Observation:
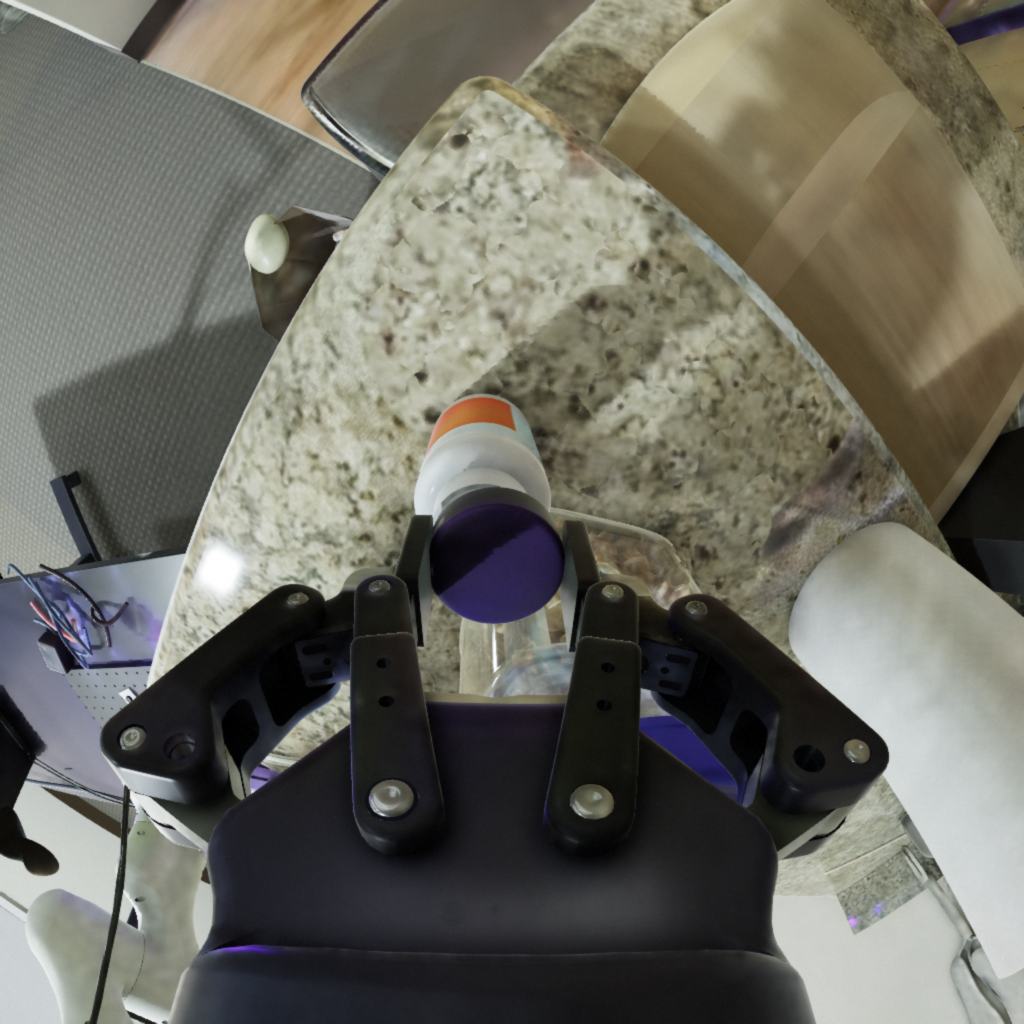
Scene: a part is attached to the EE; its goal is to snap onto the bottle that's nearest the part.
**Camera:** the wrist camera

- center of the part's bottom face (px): (494, 546)
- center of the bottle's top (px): (482, 532)
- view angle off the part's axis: 29 degrees
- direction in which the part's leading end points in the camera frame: [-0.07, -0.42, 0.91]
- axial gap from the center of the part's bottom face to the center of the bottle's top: 9 mm
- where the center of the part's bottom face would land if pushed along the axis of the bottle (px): (494, 532)
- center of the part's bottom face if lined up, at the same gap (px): (483, 546)
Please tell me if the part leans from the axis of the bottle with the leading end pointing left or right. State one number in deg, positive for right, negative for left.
-1
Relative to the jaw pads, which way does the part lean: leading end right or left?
left
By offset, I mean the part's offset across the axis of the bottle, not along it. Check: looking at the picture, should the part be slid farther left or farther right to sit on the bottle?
Farther left
